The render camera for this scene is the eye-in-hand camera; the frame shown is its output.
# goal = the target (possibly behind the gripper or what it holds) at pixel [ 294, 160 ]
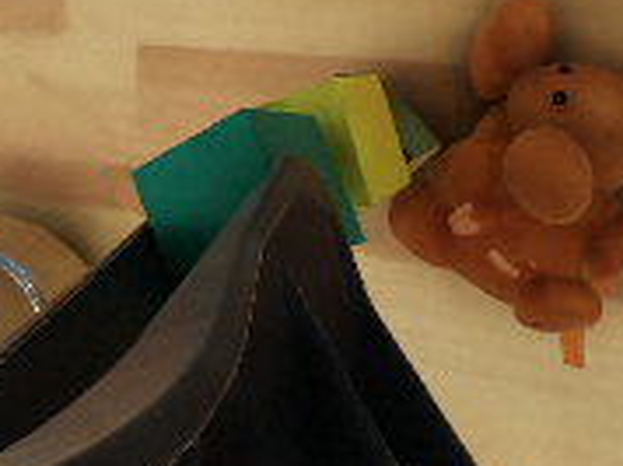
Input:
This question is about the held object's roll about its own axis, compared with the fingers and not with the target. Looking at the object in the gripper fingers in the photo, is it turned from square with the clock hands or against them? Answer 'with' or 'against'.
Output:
against

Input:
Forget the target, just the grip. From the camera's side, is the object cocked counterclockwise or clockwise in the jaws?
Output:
counterclockwise

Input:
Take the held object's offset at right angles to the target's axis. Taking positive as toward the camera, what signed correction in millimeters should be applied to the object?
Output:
+3.6 mm

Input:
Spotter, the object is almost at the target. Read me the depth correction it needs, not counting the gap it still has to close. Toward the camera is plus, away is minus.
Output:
+3.6 mm

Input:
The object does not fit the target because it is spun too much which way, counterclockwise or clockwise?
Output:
counterclockwise

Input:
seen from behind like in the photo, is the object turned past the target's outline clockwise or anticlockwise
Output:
anticlockwise

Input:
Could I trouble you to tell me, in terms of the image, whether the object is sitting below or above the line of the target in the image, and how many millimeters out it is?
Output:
Below, 8.3 mm

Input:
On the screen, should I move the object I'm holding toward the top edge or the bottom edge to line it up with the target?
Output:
top

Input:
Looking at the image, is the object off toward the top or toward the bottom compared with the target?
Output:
It's off toward the bottom of the image.

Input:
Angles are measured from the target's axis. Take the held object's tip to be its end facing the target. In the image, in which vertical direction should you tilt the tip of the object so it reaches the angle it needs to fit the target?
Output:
Up

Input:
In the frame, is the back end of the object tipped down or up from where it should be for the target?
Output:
up
